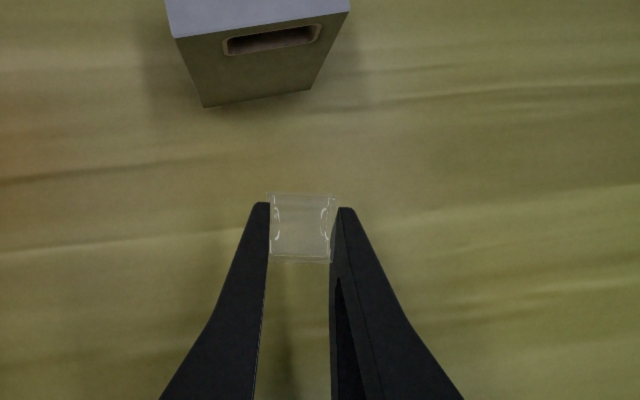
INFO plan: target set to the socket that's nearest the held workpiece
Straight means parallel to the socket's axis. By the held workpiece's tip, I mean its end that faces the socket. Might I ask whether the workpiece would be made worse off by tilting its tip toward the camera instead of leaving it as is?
Yes

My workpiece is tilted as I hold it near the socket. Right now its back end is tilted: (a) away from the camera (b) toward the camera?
a

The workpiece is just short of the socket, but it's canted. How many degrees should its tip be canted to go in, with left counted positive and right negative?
+15°

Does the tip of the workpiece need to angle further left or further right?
Further left
